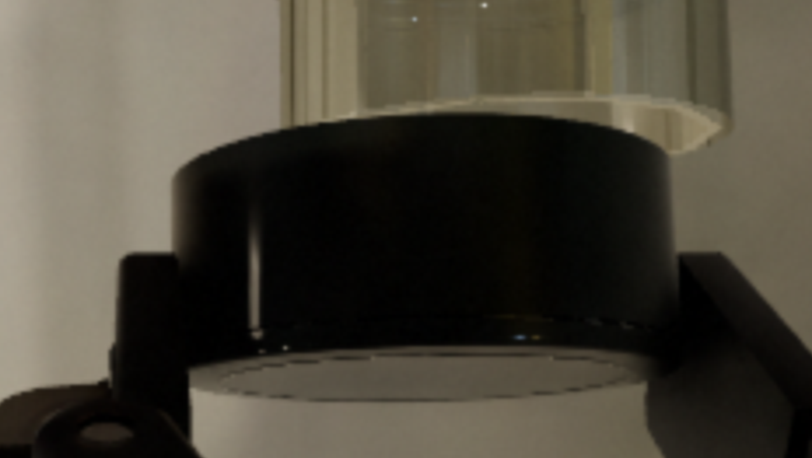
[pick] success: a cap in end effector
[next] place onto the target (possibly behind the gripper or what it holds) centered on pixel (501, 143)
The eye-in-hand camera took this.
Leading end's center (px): (415, 181)
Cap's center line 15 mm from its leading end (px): (419, 315)
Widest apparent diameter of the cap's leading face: 500 px
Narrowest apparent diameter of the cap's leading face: 119 px
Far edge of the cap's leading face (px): (422, 231)
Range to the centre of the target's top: 18.1 cm
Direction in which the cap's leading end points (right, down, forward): [-0.01, -0.99, 0.17]
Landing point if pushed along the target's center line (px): (413, 132)
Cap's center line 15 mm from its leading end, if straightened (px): (418, 316)
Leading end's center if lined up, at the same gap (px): (502, 190)
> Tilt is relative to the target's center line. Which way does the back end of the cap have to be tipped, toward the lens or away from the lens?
Away from the lens
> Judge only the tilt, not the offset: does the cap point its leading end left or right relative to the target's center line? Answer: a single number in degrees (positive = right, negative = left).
-1
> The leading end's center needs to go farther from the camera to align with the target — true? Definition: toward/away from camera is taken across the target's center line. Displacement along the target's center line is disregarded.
Yes
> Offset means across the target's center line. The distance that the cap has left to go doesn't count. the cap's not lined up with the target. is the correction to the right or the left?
to the right
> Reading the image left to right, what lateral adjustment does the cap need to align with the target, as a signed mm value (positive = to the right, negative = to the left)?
+9.7 mm
